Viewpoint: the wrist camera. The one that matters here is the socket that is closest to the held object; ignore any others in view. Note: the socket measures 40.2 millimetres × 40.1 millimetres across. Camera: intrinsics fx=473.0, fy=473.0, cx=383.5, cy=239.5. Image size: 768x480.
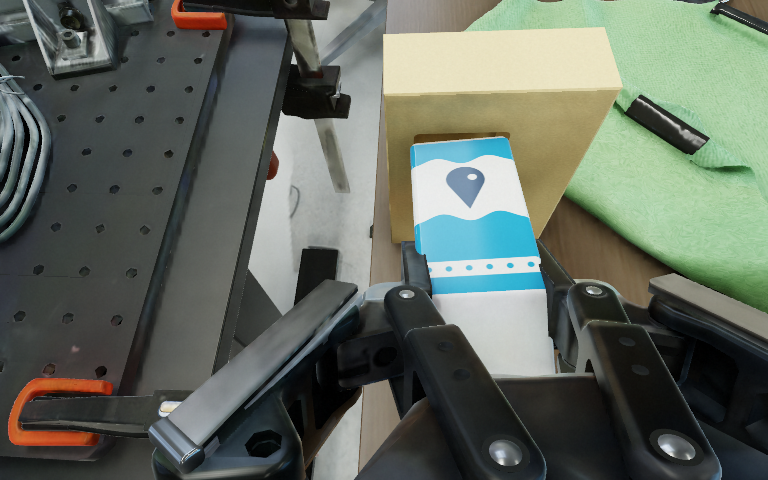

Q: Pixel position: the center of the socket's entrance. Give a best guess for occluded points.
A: [457, 162]

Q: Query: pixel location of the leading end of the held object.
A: [458, 174]

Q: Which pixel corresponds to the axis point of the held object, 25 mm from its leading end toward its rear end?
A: [464, 215]

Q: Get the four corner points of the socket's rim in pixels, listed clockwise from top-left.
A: [414, 134], [511, 131], [494, 186], [412, 187]

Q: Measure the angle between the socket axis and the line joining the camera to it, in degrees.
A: 54.2

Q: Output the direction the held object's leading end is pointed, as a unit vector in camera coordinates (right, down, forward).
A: [0.01, -0.75, 0.67]

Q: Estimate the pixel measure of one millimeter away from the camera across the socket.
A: 1.3

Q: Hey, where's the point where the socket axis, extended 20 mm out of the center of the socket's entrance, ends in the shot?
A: [461, 200]

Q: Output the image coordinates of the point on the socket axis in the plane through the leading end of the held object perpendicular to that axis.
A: [459, 180]

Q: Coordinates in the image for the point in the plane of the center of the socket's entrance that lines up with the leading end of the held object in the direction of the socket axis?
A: [456, 156]

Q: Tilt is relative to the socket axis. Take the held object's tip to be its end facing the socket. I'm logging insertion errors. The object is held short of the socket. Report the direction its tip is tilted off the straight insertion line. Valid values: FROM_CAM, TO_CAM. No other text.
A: FROM_CAM

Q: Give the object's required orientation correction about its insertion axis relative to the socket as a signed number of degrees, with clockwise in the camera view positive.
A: 4.9°

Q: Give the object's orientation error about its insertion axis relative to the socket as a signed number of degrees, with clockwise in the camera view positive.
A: -4.9°

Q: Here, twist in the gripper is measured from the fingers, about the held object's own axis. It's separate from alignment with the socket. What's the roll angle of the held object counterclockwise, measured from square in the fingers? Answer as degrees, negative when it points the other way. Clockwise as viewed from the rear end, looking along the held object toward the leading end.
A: 6.2

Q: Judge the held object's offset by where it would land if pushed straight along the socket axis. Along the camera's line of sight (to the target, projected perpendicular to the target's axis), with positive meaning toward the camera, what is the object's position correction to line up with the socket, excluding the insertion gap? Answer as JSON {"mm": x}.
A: {"mm": -4.6}

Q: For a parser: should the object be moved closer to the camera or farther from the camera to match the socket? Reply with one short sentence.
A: It should be moved farther from the camera.

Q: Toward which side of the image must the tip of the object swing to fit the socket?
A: Right

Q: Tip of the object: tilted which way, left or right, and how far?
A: 2.1° to the left

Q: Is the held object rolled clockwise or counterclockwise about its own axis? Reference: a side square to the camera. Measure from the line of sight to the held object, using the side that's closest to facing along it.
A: Clockwise
